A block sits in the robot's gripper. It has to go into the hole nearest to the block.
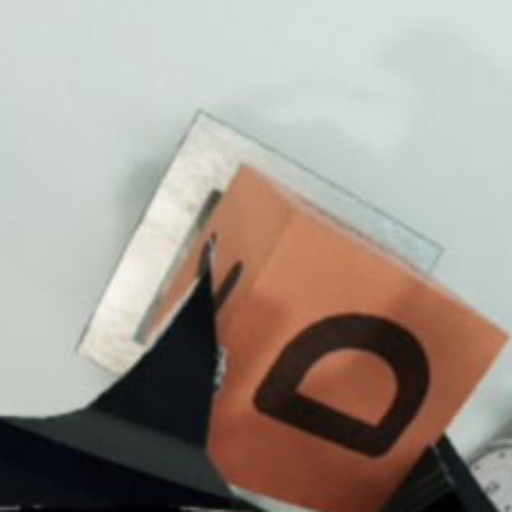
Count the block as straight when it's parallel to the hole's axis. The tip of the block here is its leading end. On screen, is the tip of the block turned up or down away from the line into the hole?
up
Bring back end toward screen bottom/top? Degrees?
Toward screen top, 9°
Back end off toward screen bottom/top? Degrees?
Toward screen bottom, 9°
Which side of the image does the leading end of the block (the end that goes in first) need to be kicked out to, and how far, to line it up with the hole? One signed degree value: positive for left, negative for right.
-9°
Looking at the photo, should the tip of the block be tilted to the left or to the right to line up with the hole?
To the right.
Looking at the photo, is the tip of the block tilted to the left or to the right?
To the left.
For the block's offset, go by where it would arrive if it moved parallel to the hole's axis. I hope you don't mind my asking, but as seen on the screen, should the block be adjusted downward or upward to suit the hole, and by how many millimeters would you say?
Downward, 9.0 mm
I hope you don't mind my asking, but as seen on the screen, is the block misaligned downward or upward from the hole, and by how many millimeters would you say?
Upward, 9.0 mm
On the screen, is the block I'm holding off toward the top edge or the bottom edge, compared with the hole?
top
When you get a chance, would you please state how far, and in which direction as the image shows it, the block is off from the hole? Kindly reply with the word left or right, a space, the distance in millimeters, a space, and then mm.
right 6.8 mm
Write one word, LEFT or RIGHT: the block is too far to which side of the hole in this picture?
RIGHT
